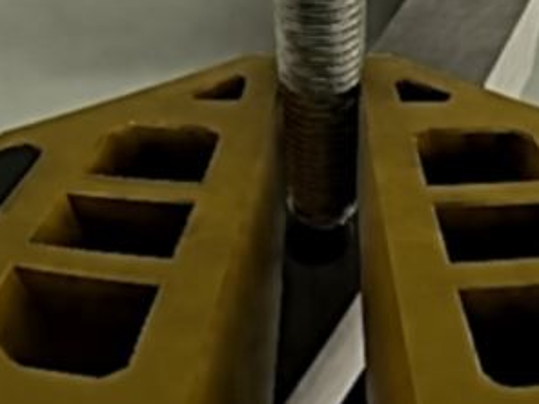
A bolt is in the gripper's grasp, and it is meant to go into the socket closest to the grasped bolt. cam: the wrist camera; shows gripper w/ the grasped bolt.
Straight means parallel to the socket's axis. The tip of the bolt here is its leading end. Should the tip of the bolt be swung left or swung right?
It should be swung right.
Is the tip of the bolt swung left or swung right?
It's swung left.
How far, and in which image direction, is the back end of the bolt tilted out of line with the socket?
5° to the right
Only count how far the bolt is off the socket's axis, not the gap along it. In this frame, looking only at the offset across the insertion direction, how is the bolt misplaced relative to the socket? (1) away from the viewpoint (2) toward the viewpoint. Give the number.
1
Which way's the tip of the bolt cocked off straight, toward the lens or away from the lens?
Toward
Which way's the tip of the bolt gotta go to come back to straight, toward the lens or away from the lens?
Away
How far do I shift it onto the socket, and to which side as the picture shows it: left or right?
2 mm to the left
